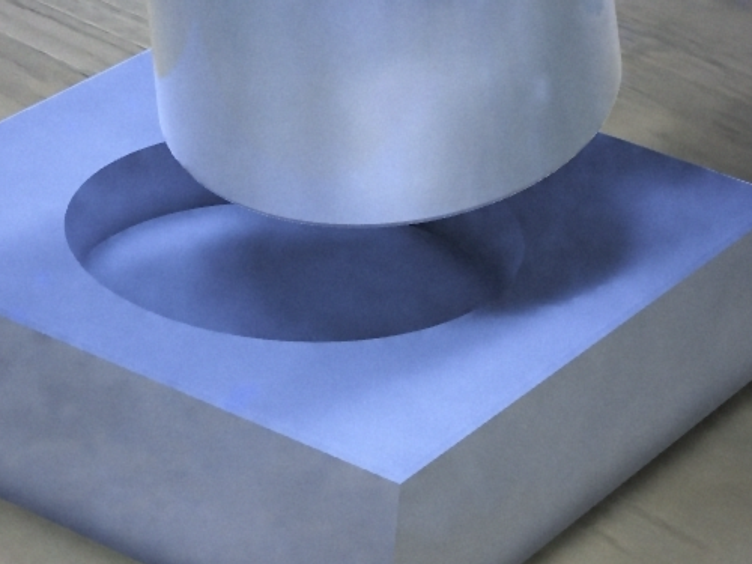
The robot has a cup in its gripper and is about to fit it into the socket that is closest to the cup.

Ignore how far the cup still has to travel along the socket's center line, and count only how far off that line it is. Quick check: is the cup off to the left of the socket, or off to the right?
It's off to the right.

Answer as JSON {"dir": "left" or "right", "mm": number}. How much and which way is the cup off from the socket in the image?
{"dir": "right", "mm": 15.4}

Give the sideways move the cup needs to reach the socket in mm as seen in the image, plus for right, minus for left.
-15.4 mm

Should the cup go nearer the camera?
Yes

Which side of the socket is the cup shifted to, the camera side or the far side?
The far side, 3.8 mm.

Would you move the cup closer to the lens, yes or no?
Yes

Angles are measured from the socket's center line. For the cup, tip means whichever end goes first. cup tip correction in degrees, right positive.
-9

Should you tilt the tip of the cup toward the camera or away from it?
toward

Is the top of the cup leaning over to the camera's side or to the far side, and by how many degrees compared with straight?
To the camera's side, 11 degrees.
